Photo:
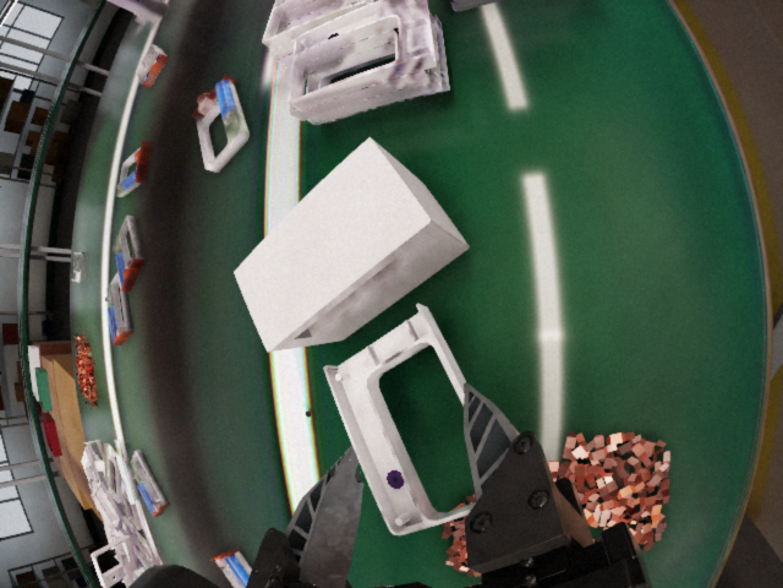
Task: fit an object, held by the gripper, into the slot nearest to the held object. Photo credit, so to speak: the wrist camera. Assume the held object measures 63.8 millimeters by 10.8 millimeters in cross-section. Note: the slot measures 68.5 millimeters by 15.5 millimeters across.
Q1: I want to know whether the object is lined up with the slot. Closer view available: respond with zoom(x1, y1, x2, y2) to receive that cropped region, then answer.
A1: zoom(150, 150, 580, 580)
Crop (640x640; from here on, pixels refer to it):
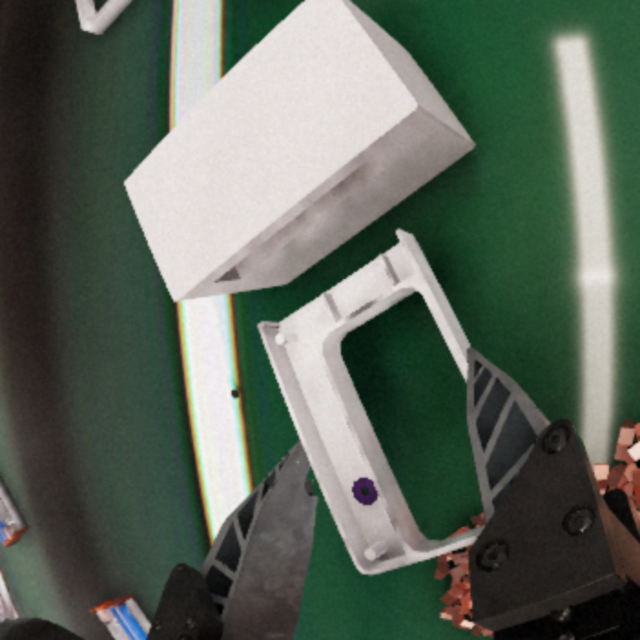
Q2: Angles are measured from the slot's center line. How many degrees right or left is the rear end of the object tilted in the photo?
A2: 6° left.
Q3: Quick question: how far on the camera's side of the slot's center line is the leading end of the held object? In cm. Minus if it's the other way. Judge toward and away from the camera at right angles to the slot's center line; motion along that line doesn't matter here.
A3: -1.31
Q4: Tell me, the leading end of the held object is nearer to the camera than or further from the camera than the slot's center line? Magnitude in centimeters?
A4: Further, 1.31 cm
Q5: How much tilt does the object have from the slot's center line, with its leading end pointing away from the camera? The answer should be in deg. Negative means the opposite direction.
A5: 11
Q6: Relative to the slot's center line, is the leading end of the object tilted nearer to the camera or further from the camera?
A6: Further
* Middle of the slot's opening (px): (295, 227)
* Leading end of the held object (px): (331, 282)
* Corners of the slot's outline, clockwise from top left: (213, 282), (365, 162), (386, 168), (241, 279)
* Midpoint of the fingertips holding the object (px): (385, 400)
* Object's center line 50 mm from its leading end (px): (391, 418)
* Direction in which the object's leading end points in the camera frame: [-0.39, -0.81, 0.45]
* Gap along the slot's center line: 1.92 cm
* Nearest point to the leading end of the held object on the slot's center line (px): (323, 278)
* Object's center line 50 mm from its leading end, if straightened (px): (406, 410)
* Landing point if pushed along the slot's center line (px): (304, 235)
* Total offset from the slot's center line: 1.32 cm
